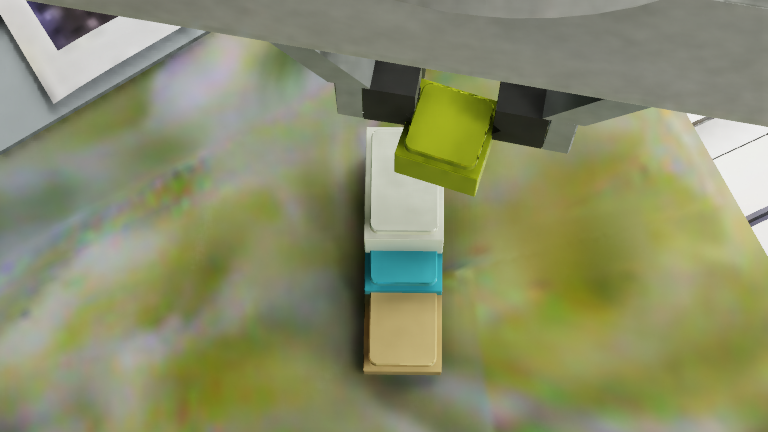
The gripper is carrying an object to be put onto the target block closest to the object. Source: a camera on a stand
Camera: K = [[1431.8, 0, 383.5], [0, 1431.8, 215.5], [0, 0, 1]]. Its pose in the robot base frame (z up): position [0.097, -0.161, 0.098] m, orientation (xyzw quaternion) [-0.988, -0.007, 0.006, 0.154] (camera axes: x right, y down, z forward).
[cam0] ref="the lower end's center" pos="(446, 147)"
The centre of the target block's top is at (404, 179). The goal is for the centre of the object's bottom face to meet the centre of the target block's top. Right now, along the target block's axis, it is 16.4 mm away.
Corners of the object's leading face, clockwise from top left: (419, 97), (499, 122), (474, 197), (393, 172)
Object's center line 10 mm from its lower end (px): (449, 127)
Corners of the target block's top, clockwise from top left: (370, 128), (439, 128), (438, 232), (368, 231)
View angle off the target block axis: 19°
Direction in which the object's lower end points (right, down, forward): [0.00, 0.31, 0.95]
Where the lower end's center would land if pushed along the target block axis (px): (444, 176)
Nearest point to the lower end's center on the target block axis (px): (404, 150)
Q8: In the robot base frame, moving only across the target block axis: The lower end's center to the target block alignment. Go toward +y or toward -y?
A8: -y
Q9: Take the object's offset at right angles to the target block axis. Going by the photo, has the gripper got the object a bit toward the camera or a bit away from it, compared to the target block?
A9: A bit away from the camera, 1 mm.
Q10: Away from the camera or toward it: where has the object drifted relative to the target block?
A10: Away from it
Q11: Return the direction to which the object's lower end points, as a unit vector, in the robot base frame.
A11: [-0.01, -0.01, -1.00]
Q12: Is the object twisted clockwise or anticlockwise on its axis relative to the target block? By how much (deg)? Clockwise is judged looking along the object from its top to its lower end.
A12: 17° clockwise
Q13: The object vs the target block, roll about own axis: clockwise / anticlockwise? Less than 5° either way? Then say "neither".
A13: Clockwise
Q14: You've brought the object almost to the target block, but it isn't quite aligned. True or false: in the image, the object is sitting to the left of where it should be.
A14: False
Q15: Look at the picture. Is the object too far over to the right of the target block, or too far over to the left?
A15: right
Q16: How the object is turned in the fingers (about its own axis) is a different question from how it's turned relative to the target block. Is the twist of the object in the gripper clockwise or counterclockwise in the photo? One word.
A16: clockwise
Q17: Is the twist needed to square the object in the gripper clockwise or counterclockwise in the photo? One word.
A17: counterclockwise
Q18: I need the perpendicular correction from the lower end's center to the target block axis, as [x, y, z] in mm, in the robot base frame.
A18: [-7.9, -0.9, 0.0]
